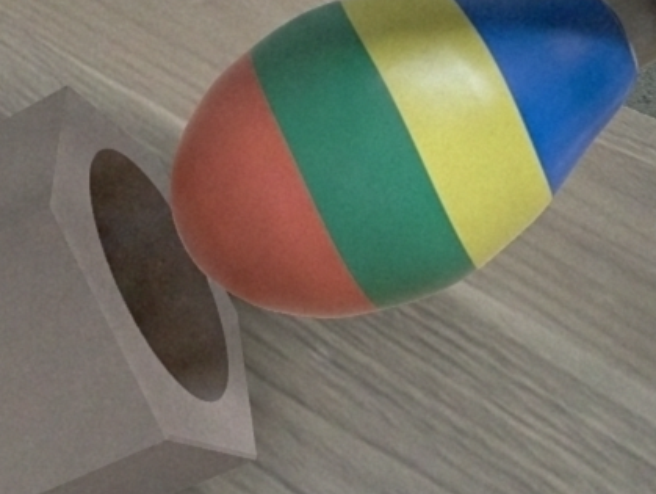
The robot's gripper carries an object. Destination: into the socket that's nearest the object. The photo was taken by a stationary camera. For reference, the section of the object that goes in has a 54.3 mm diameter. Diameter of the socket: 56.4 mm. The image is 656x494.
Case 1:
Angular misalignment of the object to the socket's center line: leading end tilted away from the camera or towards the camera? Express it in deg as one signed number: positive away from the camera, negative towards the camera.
-1
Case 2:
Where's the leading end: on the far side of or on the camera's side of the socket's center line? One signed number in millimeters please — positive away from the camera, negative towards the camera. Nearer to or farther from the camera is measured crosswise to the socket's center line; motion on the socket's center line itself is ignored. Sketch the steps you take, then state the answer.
Leading end at (184, 239), socket at (163, 270)
Gap along the axis ≈ 9.3 mm
Pushed straight in, it lands at (144, 259)
Its miss has a component of 12.6 px towards the camera
Scale that way ≈ 1.55 px/mm
Offset = 12.6 / 1.55 = 8.1 mm
Answer: -8.1
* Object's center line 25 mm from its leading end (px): (298, 184)
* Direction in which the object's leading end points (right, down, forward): [-0.87, 0.45, 0.22]
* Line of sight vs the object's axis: 75 degrees
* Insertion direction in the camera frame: [-0.86, 0.44, 0.23]
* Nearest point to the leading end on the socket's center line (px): (202, 251)
